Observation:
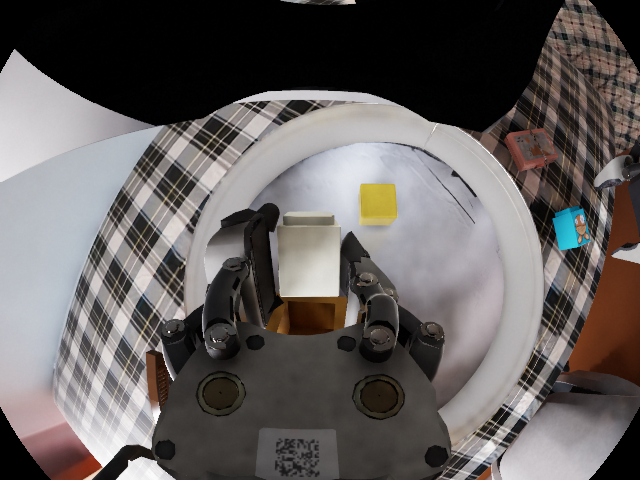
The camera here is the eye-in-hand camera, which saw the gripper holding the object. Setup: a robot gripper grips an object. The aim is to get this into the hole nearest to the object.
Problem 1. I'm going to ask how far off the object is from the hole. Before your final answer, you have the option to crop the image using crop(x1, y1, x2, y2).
crop(220, 190, 410, 380)
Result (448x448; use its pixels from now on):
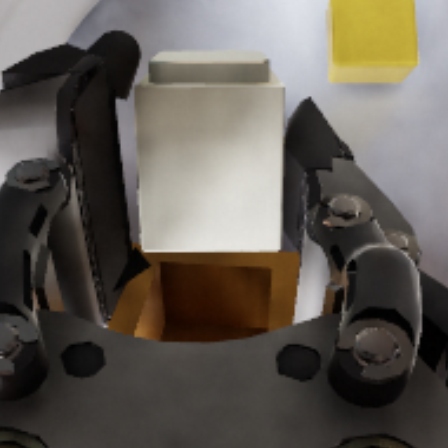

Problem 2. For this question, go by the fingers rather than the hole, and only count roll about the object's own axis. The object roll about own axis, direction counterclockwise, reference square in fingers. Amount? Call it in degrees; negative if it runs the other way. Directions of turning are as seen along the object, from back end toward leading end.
0

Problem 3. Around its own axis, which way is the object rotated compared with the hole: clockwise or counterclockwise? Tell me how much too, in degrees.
Counterclockwise, 7°

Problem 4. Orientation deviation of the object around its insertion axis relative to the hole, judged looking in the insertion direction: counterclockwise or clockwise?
counterclockwise

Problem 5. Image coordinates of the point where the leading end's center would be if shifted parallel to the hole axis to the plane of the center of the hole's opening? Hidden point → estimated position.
(214, 303)

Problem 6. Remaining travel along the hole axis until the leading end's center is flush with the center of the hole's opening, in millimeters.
25.5 mm

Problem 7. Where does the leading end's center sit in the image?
(211, 225)

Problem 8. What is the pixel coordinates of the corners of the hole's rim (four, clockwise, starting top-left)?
(158, 261), (272, 267), (266, 351), (132, 341)

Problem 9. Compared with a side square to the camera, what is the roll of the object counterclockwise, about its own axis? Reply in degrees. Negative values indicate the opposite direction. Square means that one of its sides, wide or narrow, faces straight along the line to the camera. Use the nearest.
-1

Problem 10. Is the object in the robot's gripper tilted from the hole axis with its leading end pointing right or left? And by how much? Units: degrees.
Left, 1°

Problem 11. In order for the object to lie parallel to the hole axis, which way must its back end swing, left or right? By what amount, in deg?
Left, 1°

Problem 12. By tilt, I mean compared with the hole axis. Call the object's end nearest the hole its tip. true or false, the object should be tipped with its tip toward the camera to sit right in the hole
false

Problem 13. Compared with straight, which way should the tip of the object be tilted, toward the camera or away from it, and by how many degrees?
Away from the camera, 13°

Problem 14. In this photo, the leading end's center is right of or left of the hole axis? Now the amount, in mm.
Right, 2.1 mm

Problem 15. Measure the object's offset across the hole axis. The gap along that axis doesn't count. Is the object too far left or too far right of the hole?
right

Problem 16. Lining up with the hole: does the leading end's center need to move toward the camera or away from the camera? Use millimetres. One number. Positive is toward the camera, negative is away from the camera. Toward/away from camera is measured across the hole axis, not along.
-0.5

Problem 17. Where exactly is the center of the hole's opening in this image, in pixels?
(207, 302)

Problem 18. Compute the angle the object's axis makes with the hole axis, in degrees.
13°
